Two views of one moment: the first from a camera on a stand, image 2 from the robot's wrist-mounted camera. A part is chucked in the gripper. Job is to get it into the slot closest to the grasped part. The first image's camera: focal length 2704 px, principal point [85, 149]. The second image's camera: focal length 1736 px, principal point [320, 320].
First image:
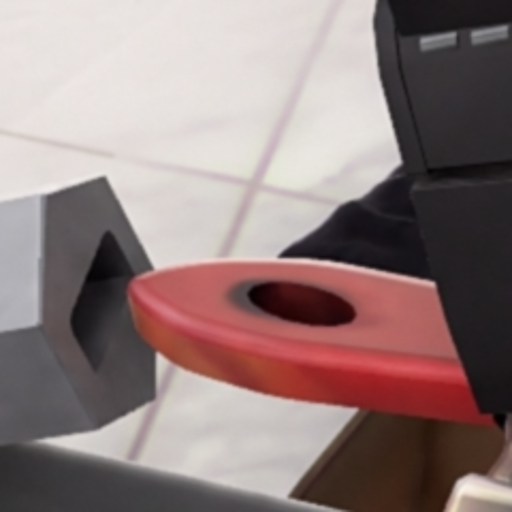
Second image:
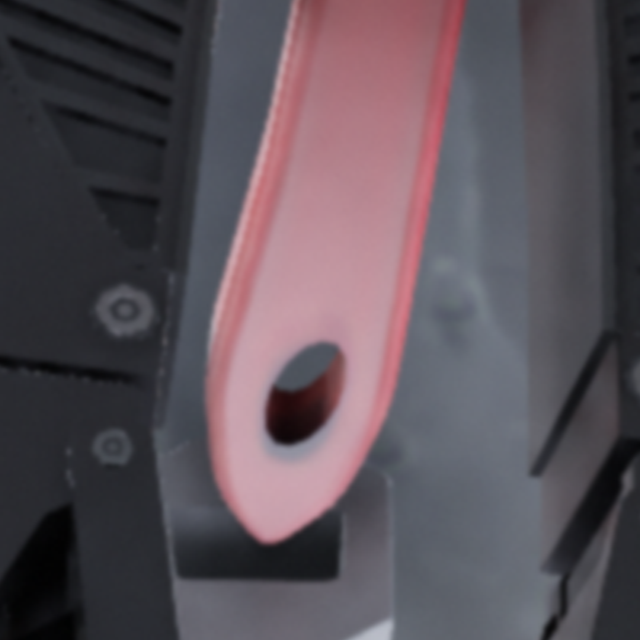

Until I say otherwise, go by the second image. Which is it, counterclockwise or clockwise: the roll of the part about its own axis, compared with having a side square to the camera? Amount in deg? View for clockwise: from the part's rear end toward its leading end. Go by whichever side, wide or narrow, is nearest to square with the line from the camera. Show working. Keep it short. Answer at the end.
Across its leading end, its midline runs from [248, 521] to [285, 526]
Square to the camera, that would run from [249, 519] to [285, 527]
So it's rolled about 6° counterclockwise
=> counterclockwise, 6°
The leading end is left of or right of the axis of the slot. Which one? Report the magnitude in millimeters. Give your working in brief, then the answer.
Leading end at [267, 523], slot at [255, 543]
Gap along the axis ≈ 5.8 mm
Pushed straight in, it lands at [267, 542]
Its miss has a component of 11.5 px right
Scale that way ≈ 6.99 px/mm
Offset = 11.5 / 6.99 = 1.6 mm
=> right, 1.6 mm
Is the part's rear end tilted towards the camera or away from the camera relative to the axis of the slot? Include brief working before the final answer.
If it were straight, the part would be seen about 27° from end-on
It's seen about 43° from end-on
Its rear end leans 43 - 27 = 16° away from the camera, so its leading end points towards the camera
=> away
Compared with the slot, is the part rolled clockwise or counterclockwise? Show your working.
Across its leading end, its midline runs from [248, 521] to [285, 526]
Matched to the slot, that would run from [248, 521] to [285, 525]
So it's rolled about 2° clockwise
=> clockwise
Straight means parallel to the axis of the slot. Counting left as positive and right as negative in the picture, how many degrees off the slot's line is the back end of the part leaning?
-8°
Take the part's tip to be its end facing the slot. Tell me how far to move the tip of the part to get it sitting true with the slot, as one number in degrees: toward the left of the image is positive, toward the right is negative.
-8°
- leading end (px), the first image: [131, 301]
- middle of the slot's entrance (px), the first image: [102, 298]
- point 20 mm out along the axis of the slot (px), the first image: [211, 279]
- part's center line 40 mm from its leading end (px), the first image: [364, 337]
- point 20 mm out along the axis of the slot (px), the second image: [255, 476]
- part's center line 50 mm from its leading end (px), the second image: [327, 247]
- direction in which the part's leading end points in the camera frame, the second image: [-0.17, 0.75, 0.64]
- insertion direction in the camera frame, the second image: [-0.03, 0.56, 0.83]
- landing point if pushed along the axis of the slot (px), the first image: [100, 306]
